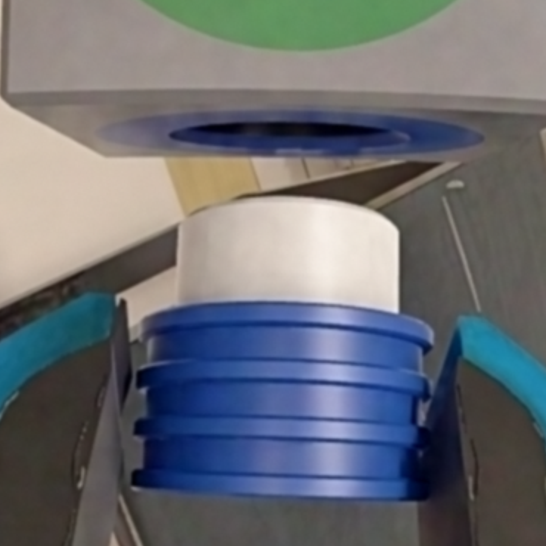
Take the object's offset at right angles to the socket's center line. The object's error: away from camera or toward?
Toward the camera.

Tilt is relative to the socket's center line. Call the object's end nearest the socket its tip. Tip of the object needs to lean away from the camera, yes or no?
No

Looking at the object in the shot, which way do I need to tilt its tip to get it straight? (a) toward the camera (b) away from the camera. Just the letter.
a
